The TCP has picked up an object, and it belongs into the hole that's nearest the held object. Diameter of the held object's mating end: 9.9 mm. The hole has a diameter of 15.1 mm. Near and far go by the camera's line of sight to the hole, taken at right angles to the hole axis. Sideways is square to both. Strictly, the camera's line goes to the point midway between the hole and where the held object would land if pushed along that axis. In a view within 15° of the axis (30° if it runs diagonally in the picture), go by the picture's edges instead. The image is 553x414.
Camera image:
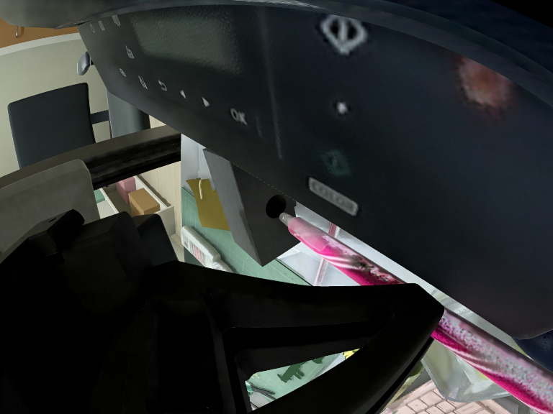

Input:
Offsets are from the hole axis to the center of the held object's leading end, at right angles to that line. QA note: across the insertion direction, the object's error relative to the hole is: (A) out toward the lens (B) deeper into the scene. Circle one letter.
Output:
A
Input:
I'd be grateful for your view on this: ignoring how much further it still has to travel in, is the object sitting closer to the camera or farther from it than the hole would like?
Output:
closer
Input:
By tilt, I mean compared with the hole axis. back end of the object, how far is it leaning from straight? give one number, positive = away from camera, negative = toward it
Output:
-12°
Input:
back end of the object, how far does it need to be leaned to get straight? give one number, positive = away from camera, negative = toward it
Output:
+12°
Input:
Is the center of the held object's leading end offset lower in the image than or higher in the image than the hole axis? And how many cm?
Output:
lower, 0.30 cm
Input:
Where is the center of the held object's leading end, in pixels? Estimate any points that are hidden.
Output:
(283, 216)
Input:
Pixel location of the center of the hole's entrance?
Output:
(276, 206)
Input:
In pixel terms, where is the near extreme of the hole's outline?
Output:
(267, 201)
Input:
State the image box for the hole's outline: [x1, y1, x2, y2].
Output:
[265, 194, 286, 218]
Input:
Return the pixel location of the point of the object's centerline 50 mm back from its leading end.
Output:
(337, 253)
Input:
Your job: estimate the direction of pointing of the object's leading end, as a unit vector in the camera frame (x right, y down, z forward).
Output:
[-0.42, -0.27, 0.87]
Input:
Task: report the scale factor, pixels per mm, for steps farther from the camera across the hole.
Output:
1.2
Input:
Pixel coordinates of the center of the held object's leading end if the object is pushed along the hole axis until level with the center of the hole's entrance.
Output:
(270, 209)
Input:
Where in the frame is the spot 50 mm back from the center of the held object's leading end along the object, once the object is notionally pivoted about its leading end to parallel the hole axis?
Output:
(352, 256)
